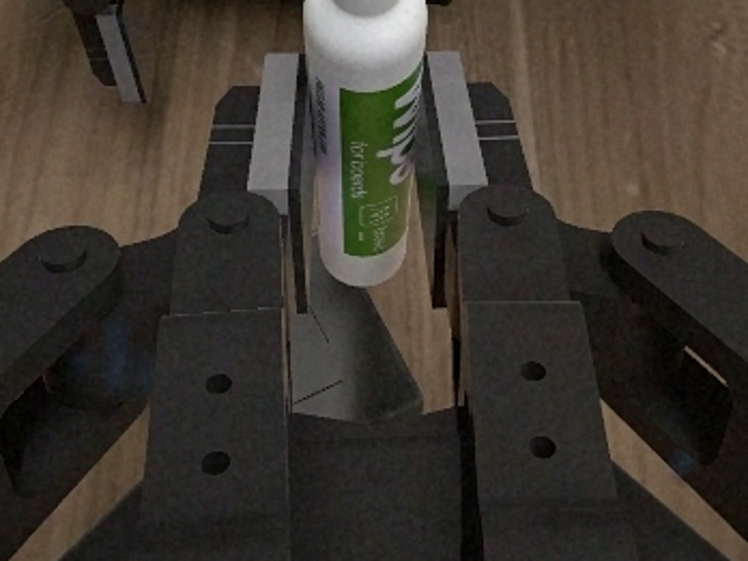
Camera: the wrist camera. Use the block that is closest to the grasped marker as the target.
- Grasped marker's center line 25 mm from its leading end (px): [363, 200]
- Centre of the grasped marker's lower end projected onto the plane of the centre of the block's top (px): [365, 314]
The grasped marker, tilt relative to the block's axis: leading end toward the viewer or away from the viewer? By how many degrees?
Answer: 13° away
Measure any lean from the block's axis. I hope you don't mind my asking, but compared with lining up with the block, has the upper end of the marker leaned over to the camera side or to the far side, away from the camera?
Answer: Camera side
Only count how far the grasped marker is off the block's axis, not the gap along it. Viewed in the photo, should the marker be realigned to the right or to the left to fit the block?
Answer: Left
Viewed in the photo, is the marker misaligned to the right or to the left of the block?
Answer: Right
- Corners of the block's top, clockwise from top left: [119, 302], [331, 221], [427, 399], [194, 505]
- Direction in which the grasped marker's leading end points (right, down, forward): [-0.08, 0.40, 0.91]
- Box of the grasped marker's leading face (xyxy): [320, 207, 405, 287]
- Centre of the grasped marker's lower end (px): [362, 246]
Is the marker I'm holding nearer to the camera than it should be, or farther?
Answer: It's farther than it should be.
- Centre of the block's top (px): [269, 350]
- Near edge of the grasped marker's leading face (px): [368, 287]
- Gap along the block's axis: 29 mm
